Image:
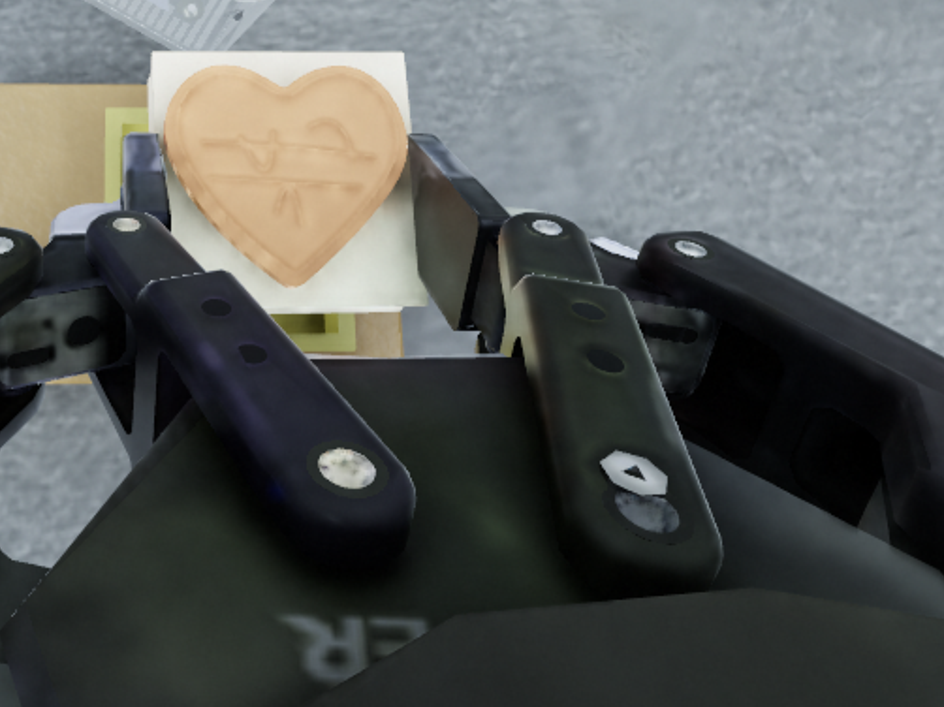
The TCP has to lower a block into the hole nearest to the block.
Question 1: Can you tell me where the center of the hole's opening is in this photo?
(227, 225)
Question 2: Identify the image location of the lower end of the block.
(269, 192)
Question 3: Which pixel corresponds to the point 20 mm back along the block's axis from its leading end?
(288, 171)
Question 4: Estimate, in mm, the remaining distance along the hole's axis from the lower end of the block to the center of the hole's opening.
Unclear from nearly end-on: probably 16 to 38 mm. A look from the side would help.
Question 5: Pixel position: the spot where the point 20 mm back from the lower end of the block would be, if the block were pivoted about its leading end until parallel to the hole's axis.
(287, 175)
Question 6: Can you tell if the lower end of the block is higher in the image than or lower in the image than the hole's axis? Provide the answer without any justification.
Higher
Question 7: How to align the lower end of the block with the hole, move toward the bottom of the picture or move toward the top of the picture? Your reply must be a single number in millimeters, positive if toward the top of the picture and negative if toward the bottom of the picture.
-3.5
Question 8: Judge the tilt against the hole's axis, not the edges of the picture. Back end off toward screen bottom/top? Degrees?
Toward screen top, 2°
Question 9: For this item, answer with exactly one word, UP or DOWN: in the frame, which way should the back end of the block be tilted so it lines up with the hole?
DOWN
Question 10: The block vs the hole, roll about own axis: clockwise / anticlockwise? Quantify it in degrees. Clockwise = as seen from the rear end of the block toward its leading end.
Anticlockwise, 1°
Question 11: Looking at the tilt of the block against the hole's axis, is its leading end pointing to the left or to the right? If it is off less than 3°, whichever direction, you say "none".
none
